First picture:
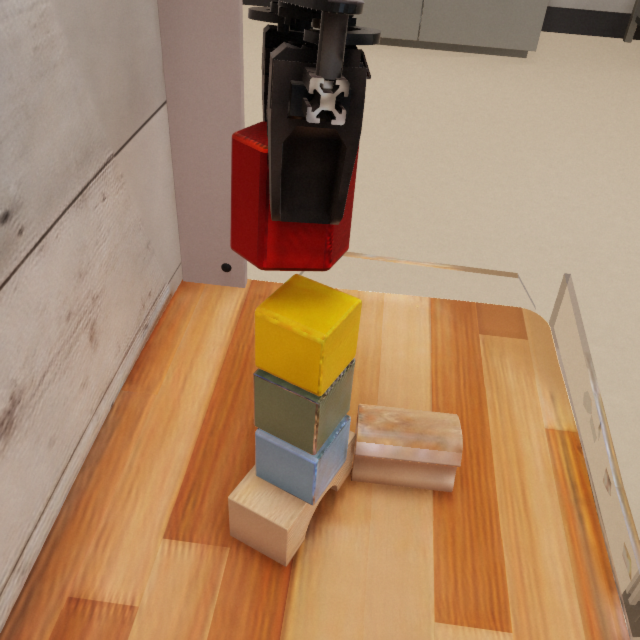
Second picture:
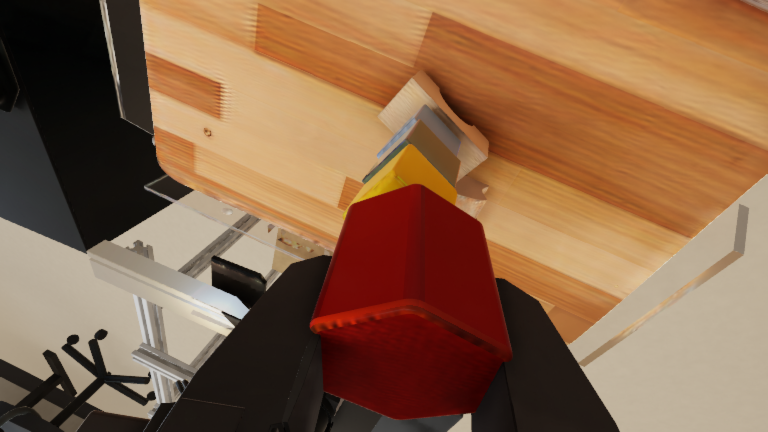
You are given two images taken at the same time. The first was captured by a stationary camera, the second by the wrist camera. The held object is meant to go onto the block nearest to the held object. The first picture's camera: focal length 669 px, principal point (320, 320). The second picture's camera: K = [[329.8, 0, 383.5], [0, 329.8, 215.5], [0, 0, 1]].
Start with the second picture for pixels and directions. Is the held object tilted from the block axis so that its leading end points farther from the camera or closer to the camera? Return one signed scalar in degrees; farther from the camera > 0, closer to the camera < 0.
0
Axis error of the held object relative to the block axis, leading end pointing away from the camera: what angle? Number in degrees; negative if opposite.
0
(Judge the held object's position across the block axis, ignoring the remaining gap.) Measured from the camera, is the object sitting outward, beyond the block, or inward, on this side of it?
Inward
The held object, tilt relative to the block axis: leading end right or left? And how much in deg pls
Left, 11 degrees
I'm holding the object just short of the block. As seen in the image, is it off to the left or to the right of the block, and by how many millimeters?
To the right, 7.5 mm
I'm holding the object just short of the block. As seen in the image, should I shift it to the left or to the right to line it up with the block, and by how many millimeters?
To the left, 7.5 mm
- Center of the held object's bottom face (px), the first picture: (289, 250)
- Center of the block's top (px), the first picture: (309, 302)
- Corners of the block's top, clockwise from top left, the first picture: (253, 307), (295, 270), (363, 297), (324, 338)
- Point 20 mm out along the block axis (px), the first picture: (311, 256)
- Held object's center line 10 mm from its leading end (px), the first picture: (291, 224)
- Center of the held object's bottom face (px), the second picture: (410, 242)
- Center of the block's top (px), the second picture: (392, 224)
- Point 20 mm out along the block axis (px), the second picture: (376, 259)
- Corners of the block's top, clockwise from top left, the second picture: (340, 218), (392, 171), (450, 230), (392, 267)
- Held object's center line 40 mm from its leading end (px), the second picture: (402, 371)
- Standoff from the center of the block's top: 16.5 mm
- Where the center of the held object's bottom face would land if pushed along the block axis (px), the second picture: (420, 214)
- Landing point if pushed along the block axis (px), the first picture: (288, 288)
